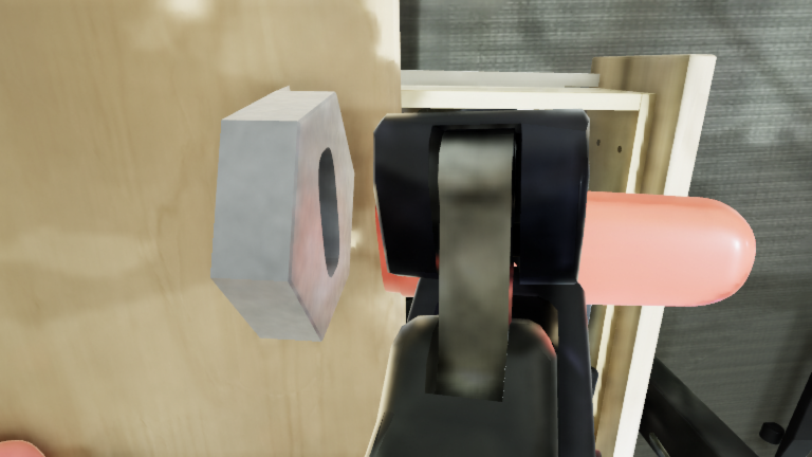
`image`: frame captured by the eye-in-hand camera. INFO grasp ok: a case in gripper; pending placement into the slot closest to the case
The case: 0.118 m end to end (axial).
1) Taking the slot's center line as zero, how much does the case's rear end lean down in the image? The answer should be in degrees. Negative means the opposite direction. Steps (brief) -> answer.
Leading end at (385, 241)
50 mm back along its center line: (524, 246)
If it were straight, that would be at (522, 247)
The difference has a component of 1.1 px up in the image
At about 2.83 px/mm, that's 1.1 / 2.83 = 0.4 mm
Its rear end leans asin(0.4 / 50) = 0° that way
So: 0

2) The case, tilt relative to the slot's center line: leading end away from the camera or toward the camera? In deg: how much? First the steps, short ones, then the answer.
If it were straight, the case would be seen about 82° from end-on
It's seen about 73° from end-on
Its rear end leans 82 - 73 = 9° toward the camera, so its leading end points away from the camera
So: away, 9°

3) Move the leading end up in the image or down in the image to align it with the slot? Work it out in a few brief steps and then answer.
Leading end at (385, 241), slot at (330, 214)
Gap along the axis ≈ 15.5 mm
Pushed straight in, it lands at (344, 240)
Its miss has a component of 25.1 px down in the image
Scale that way ≈ 2.85 px/mm
Offset = 25.1 / 2.85 = 8.8 mm
So: up

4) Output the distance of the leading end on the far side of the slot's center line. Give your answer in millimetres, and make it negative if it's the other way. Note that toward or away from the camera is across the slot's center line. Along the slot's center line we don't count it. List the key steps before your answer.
Leading end at (385, 241), slot at (330, 214)
Gap along the axis ≈ 15.5 mm
Pushed straight in, it lands at (344, 240)
Its miss has a component of 15.5 px away from the camera
Scale that way ≈ 0.67 px/mm
Offset = 15.5 / 0.67 = 23.1 mm
So: +23.1

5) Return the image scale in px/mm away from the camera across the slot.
0.8

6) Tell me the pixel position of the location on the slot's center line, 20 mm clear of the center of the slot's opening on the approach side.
(390, 216)

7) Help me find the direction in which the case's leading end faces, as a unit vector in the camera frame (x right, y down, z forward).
[-0.97, -0.03, 0.25]

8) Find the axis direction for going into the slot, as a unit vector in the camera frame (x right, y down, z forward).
[-0.99, -0.04, 0.10]
